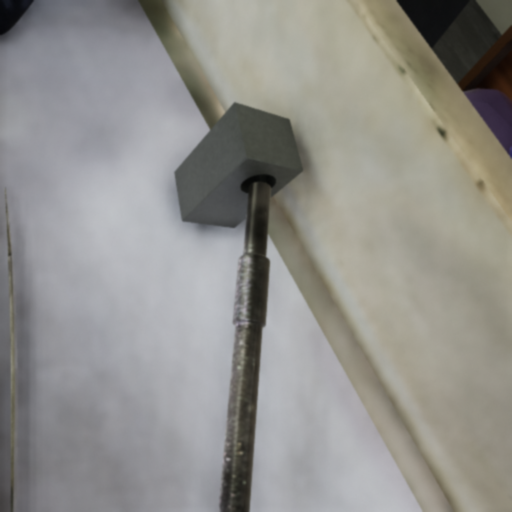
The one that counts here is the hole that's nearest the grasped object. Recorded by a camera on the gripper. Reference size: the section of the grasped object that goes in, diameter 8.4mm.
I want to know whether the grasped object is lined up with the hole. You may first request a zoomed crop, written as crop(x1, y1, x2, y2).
crop(190, 130, 320, 260)
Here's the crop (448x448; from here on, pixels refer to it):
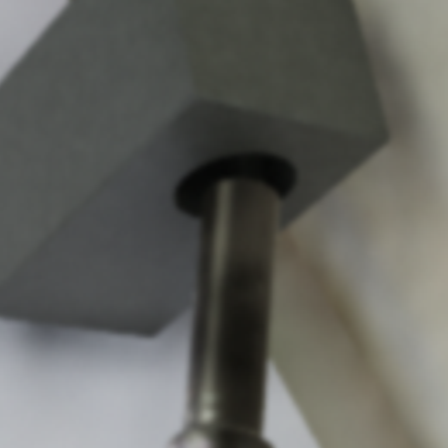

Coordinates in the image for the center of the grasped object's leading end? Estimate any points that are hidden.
(241, 197)

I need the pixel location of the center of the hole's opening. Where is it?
(235, 187)

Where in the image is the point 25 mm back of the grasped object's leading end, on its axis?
(224, 405)

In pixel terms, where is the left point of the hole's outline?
(174, 201)

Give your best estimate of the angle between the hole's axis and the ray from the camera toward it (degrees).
60.5°

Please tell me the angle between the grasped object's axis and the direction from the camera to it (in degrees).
59.4°

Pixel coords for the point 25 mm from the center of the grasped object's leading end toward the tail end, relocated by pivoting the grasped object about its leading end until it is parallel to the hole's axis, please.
(288, 402)

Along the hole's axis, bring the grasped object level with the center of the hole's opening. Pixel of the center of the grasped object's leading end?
(236, 174)

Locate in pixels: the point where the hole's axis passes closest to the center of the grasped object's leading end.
(240, 210)

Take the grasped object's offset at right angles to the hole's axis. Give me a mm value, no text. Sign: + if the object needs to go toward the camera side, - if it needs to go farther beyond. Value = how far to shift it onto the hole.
-2.7

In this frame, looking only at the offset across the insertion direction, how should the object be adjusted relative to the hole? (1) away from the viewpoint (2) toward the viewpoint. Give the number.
1

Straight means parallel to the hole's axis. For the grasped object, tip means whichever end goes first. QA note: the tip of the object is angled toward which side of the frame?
Right

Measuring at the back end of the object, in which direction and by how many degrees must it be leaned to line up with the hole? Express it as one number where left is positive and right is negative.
-15.2°

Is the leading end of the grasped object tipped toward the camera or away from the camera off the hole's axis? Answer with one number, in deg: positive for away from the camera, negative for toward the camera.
2.6

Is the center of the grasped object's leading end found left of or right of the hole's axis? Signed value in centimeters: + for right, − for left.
0.05

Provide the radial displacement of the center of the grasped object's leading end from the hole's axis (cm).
0.28 cm
